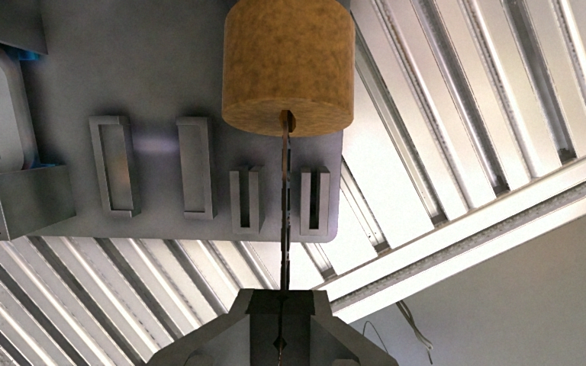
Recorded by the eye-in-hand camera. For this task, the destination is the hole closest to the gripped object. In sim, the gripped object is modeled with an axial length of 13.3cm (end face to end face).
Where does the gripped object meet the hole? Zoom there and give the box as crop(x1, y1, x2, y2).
crop(130, 76, 420, 366)
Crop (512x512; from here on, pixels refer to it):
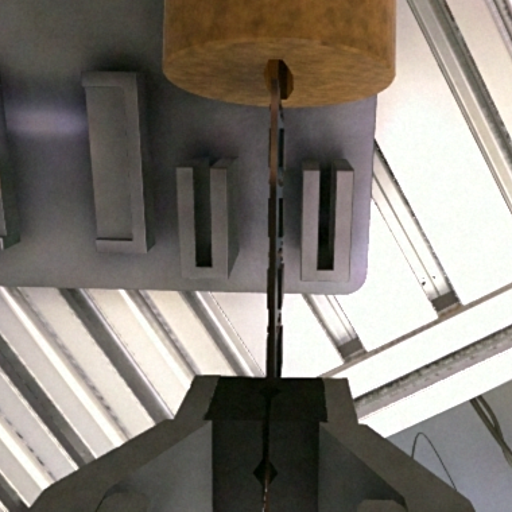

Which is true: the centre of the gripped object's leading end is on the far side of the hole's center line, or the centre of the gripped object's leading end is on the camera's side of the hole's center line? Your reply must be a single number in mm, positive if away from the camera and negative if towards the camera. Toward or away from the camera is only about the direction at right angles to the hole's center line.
-2.7

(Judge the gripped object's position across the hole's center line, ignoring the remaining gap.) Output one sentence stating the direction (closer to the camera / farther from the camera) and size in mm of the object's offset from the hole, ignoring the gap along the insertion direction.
The object is 2.7 mm closer to the camera.

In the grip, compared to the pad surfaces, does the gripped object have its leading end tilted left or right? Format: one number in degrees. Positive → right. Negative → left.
0

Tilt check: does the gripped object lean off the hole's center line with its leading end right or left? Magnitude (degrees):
1 deg left

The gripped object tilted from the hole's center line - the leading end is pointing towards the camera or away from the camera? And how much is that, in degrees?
1 deg away
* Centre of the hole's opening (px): [279, 82]
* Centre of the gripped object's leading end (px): [278, 98]
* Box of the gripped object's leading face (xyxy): [271, 78, 283, 113]
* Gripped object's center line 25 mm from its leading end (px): [276, 207]
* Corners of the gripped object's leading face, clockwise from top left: [271, 78], [278, 78], [283, 113], [278, 113]
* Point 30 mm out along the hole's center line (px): [276, 209]
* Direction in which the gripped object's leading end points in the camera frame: [0.01, -1.00, 0.05]
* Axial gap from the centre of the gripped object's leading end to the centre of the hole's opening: 4.5 mm
